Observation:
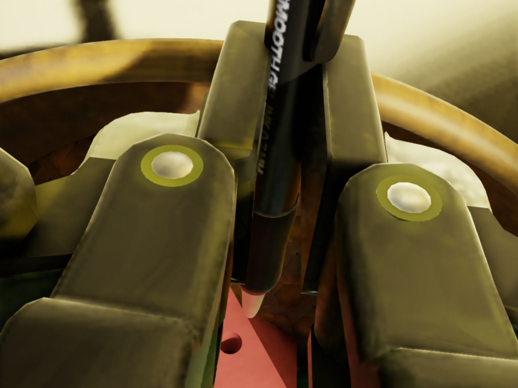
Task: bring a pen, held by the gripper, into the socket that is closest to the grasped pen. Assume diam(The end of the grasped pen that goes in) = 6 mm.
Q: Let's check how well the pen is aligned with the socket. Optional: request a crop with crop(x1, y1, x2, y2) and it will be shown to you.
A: crop(180, 248, 320, 388)
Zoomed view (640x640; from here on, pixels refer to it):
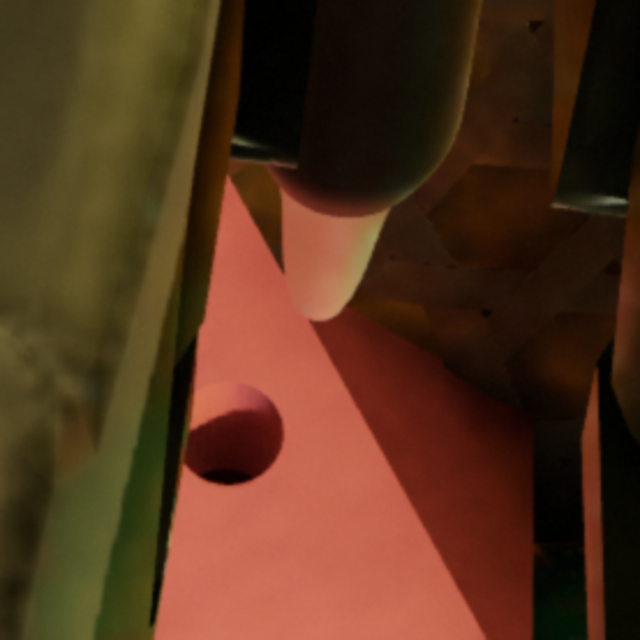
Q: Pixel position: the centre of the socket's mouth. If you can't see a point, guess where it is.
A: [228, 432]
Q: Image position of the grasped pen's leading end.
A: [317, 299]
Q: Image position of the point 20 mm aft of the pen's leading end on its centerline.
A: [350, 116]
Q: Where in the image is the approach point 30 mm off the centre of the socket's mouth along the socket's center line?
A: [241, 193]
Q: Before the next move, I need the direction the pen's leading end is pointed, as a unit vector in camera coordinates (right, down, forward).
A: [-0.09, 0.61, 0.79]
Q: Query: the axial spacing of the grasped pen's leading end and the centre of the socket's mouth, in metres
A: 0.0197 m
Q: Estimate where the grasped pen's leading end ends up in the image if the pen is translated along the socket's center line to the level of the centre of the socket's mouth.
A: [302, 446]
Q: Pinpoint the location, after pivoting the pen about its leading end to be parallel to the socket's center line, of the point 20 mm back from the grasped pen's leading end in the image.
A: [336, 114]
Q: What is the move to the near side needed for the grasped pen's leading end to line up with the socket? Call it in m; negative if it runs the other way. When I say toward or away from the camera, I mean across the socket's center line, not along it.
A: -0.0005
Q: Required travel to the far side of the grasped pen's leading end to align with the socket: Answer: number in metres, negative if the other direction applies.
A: 0.0005
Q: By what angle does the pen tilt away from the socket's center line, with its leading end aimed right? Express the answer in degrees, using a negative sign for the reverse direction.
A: -2
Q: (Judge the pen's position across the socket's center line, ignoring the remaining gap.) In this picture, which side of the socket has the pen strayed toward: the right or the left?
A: It has strayed toward the right.
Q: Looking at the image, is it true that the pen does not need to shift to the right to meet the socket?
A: Yes
